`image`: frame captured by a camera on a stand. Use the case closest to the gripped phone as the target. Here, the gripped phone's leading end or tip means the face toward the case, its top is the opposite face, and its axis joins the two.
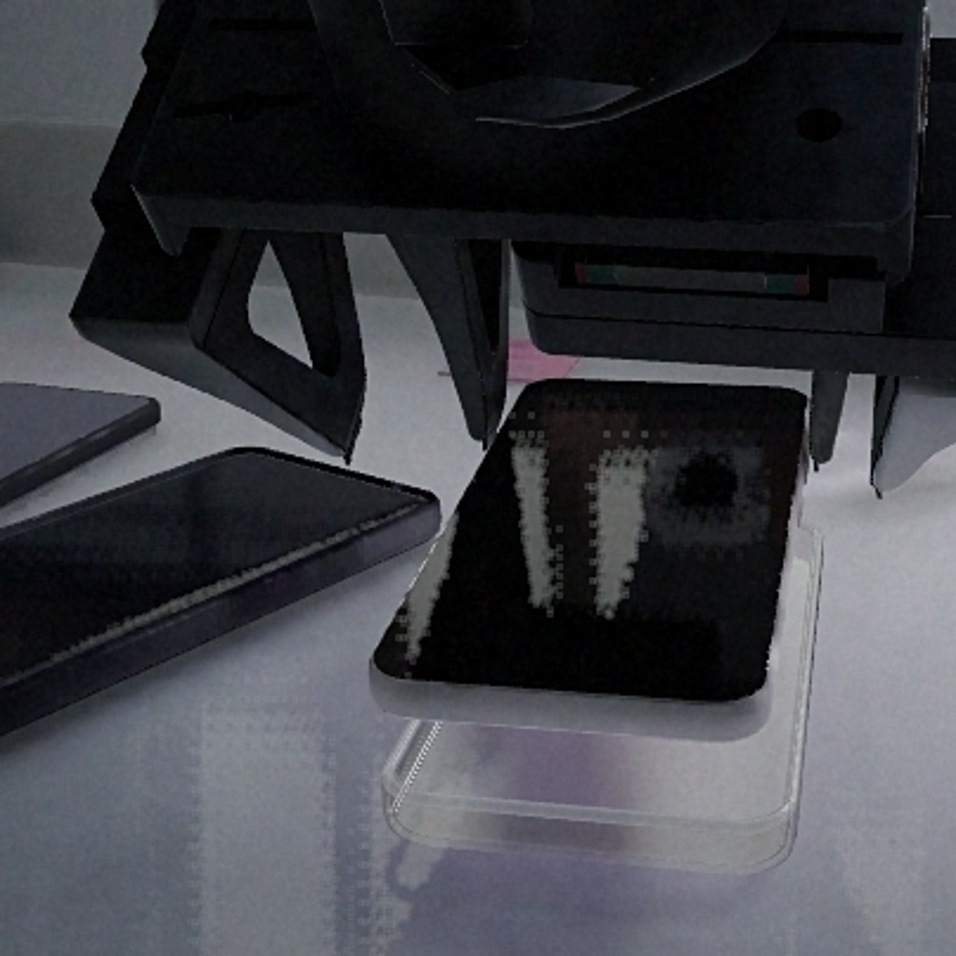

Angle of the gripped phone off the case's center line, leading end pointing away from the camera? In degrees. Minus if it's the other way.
5
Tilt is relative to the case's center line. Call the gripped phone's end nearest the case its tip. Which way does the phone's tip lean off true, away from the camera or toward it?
Away
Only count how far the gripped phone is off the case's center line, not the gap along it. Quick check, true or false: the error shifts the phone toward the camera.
True
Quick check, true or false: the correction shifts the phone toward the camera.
False
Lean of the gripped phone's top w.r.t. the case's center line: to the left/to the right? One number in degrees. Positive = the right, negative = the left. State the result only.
-1
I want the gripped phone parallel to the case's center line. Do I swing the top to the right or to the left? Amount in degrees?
right, 1°
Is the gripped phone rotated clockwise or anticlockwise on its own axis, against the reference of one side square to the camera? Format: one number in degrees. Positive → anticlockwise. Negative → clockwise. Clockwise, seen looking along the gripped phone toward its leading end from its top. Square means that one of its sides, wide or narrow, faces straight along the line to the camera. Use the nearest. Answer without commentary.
-9
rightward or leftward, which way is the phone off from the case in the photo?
leftward
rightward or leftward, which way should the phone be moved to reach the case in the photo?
rightward
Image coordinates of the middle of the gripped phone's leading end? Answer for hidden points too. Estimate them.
(623, 546)
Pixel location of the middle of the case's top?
(635, 630)
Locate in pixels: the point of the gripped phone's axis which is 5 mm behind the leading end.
(623, 524)
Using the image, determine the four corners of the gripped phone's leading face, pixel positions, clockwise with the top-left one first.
(530, 409), (811, 421), (764, 753), (361, 721)
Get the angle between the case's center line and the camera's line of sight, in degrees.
66°
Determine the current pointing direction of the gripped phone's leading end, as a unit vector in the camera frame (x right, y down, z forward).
[0.03, 0.94, 0.33]
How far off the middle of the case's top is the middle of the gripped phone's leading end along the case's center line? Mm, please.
20.4 mm
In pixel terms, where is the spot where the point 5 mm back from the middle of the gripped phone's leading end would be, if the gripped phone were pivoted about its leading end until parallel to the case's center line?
(623, 524)
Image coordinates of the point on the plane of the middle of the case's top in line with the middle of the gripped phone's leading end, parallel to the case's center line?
(623, 637)
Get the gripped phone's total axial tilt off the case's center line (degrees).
5°
